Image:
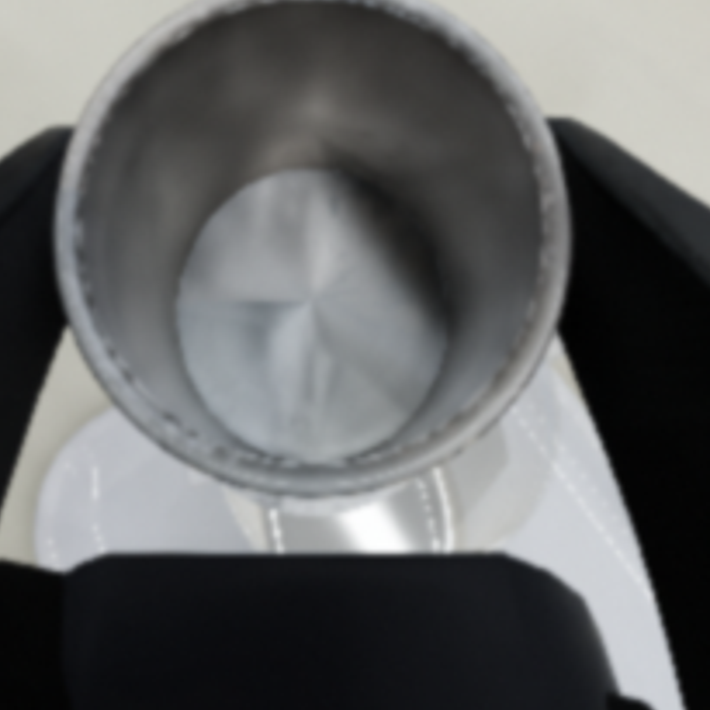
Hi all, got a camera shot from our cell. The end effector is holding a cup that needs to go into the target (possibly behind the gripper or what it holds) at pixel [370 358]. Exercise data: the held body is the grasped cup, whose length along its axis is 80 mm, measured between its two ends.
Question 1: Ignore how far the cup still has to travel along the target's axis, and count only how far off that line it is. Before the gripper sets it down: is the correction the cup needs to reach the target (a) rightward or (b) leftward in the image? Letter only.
a
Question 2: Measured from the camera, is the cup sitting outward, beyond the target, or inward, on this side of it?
Outward
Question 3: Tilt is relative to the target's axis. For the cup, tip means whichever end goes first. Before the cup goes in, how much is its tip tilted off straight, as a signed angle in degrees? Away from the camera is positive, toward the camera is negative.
+8°
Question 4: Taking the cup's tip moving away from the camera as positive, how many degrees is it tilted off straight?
8°
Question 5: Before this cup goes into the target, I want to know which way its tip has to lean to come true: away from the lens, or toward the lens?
Toward the lens
